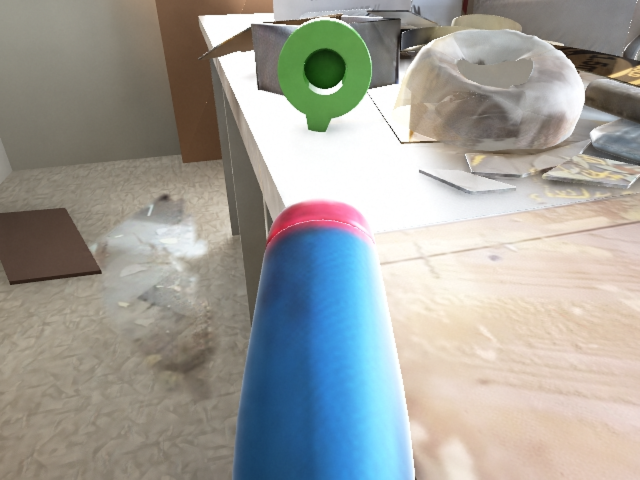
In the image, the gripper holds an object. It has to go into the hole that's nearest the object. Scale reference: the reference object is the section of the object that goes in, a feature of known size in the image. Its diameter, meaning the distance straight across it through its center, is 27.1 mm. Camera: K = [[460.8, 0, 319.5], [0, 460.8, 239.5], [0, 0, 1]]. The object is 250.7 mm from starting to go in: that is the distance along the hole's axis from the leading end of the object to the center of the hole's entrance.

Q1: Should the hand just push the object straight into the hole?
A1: No. Tilt the object's tail end 17 degrees toward the top of the picture, pivoting on its leading end. Shift the object 4.4 mm toward the bottom of the picture. Then push it straight in.

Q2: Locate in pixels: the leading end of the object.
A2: x=320, y=224

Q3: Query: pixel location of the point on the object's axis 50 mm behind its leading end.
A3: x=322, y=423

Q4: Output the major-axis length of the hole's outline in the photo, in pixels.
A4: 47 px

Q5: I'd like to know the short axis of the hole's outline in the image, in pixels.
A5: 44 px

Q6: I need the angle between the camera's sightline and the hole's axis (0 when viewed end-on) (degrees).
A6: 9 degrees

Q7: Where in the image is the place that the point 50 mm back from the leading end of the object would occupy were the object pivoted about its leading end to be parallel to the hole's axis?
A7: x=316, y=372

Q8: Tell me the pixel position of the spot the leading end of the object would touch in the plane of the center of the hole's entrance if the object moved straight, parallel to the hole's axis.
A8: x=324, y=65

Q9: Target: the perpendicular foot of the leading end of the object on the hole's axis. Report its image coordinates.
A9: x=320, y=239
